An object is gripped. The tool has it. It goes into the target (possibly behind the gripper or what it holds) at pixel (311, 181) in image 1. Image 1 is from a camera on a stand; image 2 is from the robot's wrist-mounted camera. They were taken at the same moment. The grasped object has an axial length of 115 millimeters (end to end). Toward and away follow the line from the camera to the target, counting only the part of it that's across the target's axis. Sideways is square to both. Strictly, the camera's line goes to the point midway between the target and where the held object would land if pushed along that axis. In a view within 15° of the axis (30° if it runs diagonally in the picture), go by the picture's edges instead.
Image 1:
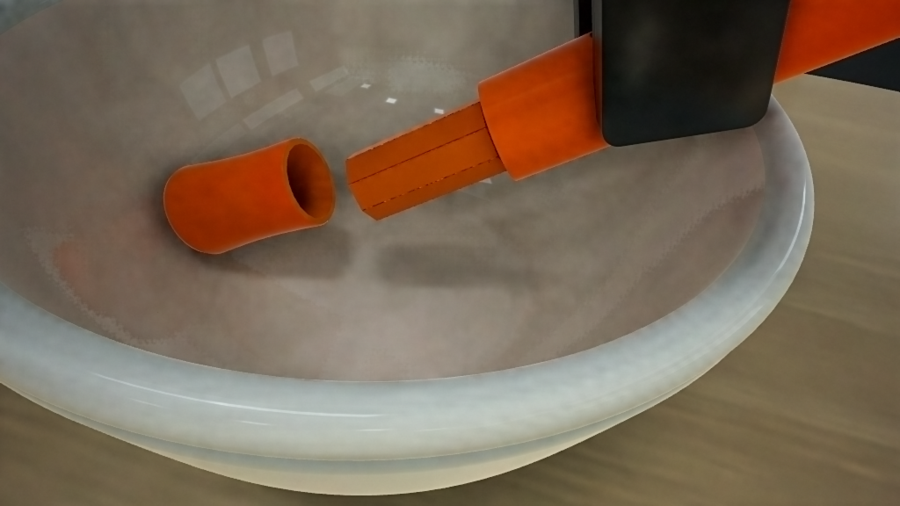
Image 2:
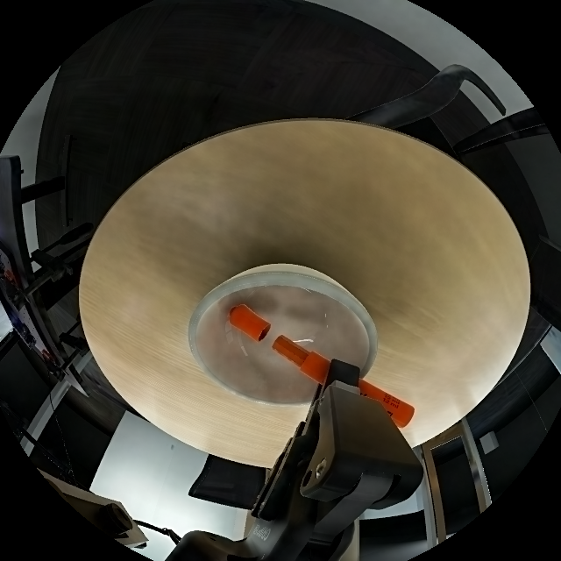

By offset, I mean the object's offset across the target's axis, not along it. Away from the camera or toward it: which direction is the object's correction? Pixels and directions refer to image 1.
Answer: Away from the camera.

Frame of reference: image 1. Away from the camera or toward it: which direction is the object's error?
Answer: Toward the camera.

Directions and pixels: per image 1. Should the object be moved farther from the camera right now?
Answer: Yes

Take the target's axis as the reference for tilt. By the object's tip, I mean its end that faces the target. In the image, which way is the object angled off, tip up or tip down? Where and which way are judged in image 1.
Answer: Tip down

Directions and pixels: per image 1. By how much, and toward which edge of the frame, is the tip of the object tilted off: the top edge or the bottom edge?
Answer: 7° toward the bottom edge

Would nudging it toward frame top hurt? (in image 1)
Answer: No
